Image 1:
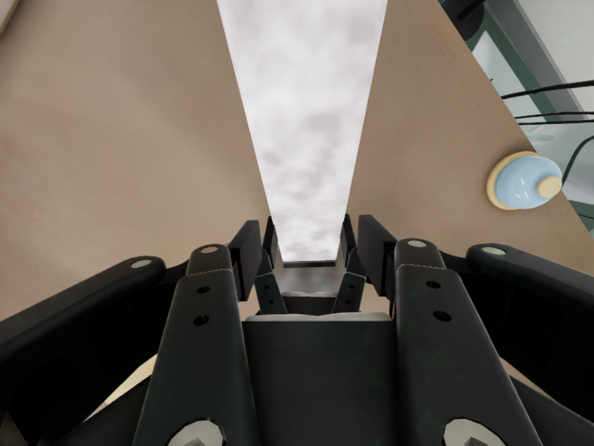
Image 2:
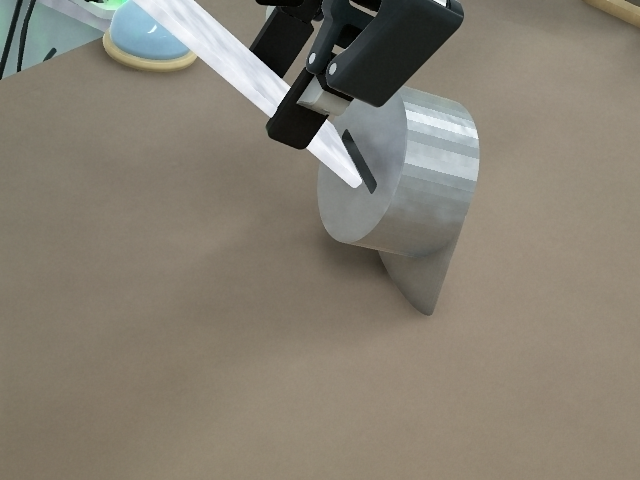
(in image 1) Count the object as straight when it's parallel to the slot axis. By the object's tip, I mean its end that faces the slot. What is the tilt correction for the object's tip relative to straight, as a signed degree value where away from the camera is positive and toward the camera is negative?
-24°

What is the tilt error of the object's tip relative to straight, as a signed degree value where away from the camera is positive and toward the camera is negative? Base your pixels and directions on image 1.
+24°

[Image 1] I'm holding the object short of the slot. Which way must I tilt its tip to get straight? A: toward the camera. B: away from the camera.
A
